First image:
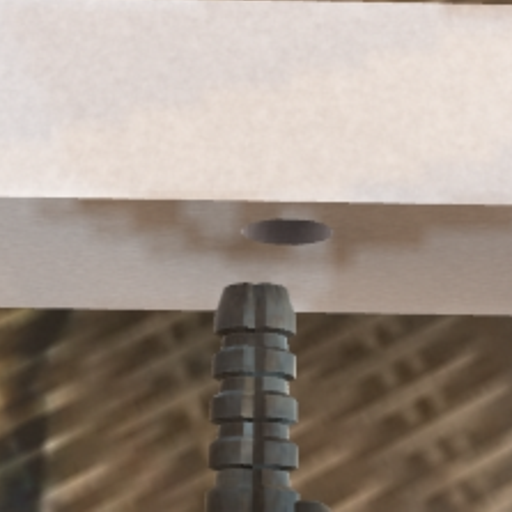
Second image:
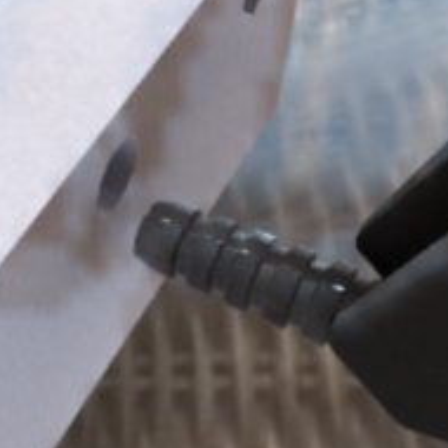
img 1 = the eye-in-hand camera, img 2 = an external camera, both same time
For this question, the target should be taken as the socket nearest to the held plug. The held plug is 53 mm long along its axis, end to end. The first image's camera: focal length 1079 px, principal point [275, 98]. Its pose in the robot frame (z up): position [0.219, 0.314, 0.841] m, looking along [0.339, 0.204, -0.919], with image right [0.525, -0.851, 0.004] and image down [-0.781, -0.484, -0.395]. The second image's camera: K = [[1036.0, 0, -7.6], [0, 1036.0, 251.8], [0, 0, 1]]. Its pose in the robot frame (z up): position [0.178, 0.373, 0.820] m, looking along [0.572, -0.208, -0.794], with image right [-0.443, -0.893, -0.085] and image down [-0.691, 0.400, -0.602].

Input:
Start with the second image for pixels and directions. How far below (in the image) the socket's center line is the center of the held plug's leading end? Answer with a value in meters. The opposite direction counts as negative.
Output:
0.0045
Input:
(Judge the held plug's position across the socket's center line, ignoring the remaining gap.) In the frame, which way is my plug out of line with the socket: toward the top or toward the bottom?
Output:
bottom
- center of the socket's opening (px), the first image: [287, 232]
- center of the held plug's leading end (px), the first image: [255, 287]
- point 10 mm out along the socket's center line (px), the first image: [287, 323]
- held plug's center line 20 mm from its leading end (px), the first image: [252, 478]
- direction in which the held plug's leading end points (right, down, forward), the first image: [0.01, -0.91, 0.41]
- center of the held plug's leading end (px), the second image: [145, 228]
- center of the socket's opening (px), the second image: [117, 176]
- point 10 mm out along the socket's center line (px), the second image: [194, 206]
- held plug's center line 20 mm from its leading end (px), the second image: [307, 294]
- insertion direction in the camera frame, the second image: [-0.84, -0.39, 0.38]
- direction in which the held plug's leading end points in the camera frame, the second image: [-0.84, -0.38, 0.39]
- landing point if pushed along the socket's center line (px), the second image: [103, 210]
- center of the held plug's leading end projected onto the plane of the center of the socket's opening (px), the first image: [256, 239]
